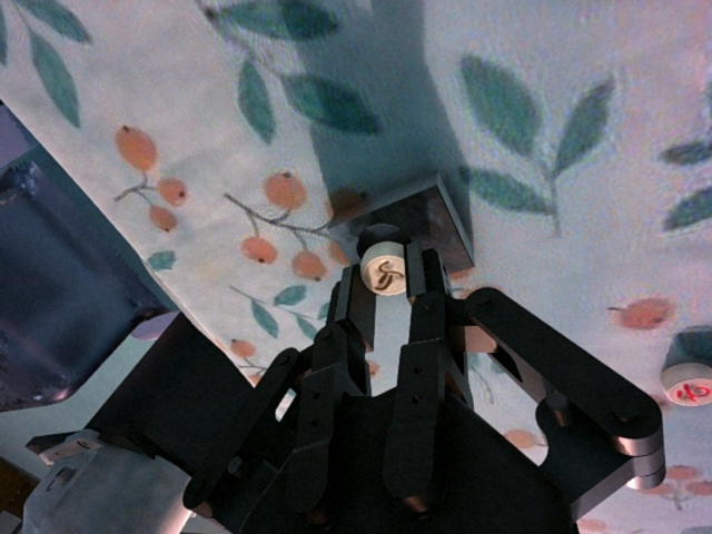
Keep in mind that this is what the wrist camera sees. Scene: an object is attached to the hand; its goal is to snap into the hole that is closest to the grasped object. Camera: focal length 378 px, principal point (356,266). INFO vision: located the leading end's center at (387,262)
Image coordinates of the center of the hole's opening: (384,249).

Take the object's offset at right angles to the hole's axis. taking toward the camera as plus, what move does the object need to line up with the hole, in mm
+4.1 mm
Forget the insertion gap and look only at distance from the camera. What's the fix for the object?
Move it toward the camera.
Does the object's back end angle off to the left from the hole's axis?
no
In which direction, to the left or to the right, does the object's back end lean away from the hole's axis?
right
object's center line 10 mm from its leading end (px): (387,275)
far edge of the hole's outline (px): (379,271)
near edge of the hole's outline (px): (390,224)
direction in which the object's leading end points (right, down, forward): [0.07, -0.61, 0.79]
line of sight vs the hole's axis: 35°
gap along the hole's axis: 4.0 mm
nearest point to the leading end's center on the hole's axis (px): (383,253)
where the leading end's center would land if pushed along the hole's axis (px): (389,257)
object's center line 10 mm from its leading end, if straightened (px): (384,275)
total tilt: 8°
